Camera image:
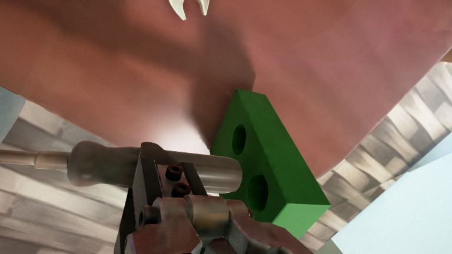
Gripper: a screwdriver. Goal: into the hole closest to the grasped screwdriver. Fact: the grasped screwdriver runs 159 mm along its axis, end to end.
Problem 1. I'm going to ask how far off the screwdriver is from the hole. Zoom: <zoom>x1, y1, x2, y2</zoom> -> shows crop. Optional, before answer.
<zoom>110, 44, 320, 254</zoom>
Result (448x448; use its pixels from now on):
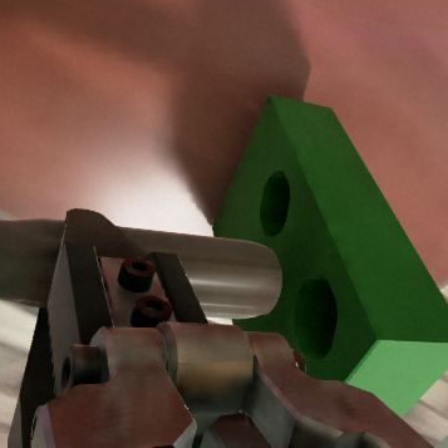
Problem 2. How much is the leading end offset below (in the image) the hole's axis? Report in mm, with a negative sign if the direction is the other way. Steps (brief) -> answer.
Leading end at [271, 281], hole at [314, 316]
Gap along the axis ≈ 7.9 mm
Pushed straight in, it lands at [296, 284]
Its miss has a component of 31.3 px toward the top of the picture
Scale that way ≈ 3.82 px/mm
Offset = 31.3 / 3.82 = 8.2 mm
Final answer: -8.2
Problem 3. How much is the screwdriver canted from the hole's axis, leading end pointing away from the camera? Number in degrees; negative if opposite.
+6
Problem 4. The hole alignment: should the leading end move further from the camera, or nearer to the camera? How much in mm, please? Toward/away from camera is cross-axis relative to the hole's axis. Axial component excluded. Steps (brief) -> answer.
Leading end at [271, 281], hole at [314, 316]
Gap along the axis ≈ 7.9 mm
Pushed straight in, it lands at [296, 284]
Its miss has a component of 19.0 px further from the camera
Scale that way ≈ 1.82 px/mm
Offset = 19.0 / 1.82 = 10.4 mm
Final answer: Nearer, 10.4 mm
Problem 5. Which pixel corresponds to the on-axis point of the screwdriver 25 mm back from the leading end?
[186, 274]
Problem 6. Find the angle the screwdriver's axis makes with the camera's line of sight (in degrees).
59°
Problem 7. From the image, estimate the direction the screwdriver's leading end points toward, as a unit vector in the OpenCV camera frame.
[0.87, 0.16, 0.46]
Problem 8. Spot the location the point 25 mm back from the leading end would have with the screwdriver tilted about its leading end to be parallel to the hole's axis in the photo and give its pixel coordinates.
[183, 274]
